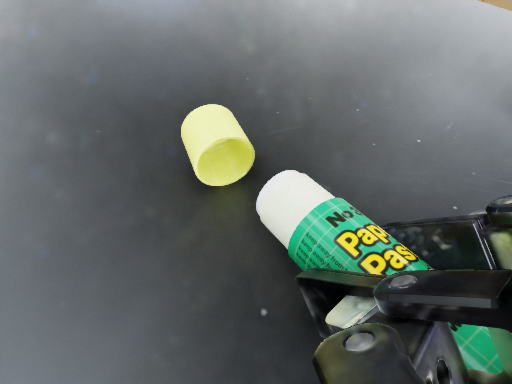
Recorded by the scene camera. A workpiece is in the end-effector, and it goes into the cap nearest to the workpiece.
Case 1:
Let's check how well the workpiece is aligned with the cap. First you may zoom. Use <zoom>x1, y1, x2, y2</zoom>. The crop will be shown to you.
<zoom>130, 70, 400, 340</zoom>
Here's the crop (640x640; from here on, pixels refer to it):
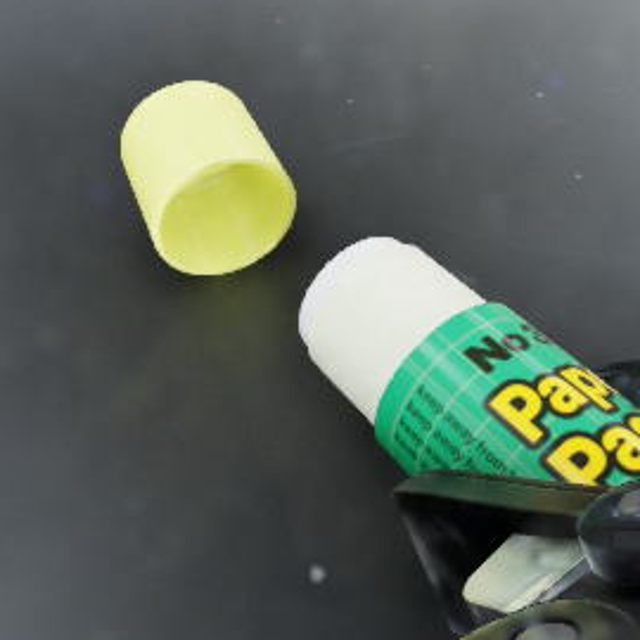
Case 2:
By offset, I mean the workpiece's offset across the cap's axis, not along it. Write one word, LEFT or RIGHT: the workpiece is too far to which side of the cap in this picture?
RIGHT
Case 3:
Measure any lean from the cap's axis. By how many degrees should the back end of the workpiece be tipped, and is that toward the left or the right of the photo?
14°, toward the left.
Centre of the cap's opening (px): [226, 220]
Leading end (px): [353, 294]
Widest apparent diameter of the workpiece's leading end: 139 px
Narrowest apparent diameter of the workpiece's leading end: 79 px
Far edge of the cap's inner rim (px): [250, 259]
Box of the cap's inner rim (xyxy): [160, 163, 289, 270]
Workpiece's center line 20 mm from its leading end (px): [428, 362]
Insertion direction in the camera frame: [-0.37, -0.68, 0.63]
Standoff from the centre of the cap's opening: 30.9 mm
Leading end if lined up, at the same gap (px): [280, 329]
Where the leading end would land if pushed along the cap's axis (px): [290, 190]
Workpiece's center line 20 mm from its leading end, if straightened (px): [404, 378]
